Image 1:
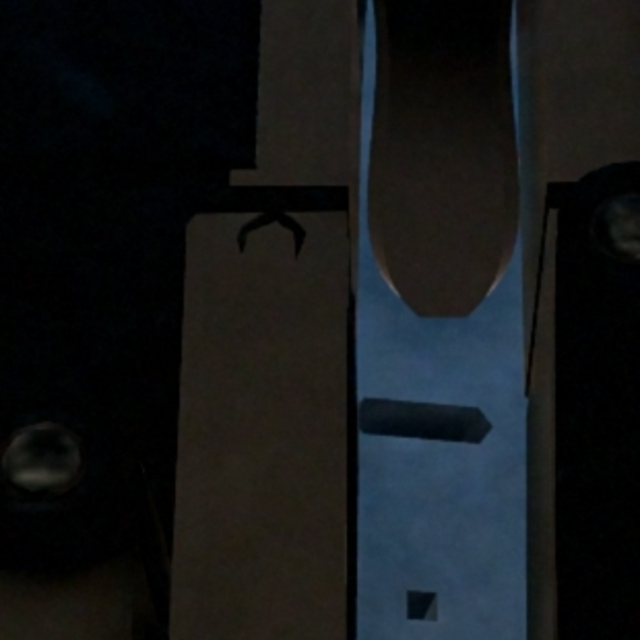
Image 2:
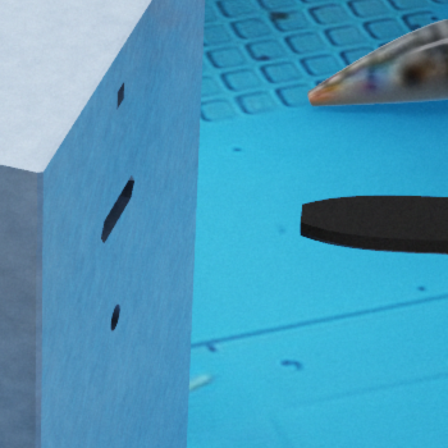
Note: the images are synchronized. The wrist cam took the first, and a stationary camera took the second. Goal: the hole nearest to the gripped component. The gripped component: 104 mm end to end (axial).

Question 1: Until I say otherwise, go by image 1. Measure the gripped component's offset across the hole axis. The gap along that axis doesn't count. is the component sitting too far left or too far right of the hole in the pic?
too far left

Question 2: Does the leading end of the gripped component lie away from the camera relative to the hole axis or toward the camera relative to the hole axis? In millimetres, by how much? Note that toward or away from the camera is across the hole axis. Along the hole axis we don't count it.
toward, 3.3 mm

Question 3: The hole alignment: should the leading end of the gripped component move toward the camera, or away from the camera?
away

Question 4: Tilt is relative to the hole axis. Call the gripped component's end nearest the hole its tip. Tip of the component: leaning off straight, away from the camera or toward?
Away

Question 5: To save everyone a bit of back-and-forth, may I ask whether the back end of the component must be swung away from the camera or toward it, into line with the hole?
Away
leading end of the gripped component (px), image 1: (442, 305)
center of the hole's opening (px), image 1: (421, 420)
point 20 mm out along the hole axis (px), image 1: (468, 310)
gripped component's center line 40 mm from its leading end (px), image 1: (445, 43)
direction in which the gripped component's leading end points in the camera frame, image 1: [-0.04, 0.60, 0.80]
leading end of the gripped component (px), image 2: (301, 219)
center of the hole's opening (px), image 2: (117, 209)
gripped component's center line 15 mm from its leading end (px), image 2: (418, 224)
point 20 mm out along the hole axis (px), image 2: (263, 241)
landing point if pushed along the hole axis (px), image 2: (126, 182)
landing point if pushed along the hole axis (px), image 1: (387, 439)
